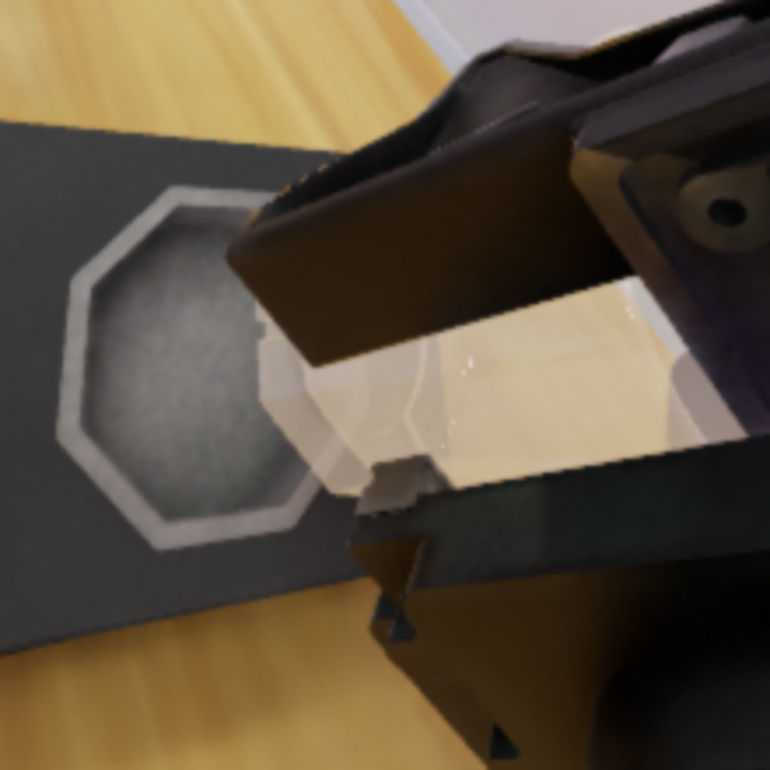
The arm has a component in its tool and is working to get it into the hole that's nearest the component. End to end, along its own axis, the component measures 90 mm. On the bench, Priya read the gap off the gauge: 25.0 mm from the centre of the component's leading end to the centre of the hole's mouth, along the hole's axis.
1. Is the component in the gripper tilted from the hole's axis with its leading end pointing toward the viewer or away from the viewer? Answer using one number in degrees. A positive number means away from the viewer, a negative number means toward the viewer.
-16

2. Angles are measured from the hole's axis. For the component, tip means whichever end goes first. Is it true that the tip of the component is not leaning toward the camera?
No

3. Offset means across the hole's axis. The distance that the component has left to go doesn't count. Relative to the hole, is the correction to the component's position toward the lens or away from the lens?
Toward the lens

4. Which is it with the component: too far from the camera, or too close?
Too far from the camera, 20 mm.

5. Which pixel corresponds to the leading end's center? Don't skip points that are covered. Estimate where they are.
(357, 330)

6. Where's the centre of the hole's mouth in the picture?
(229, 348)

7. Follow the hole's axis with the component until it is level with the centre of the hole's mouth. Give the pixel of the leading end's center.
(307, 346)

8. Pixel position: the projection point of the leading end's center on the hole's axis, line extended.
(275, 332)
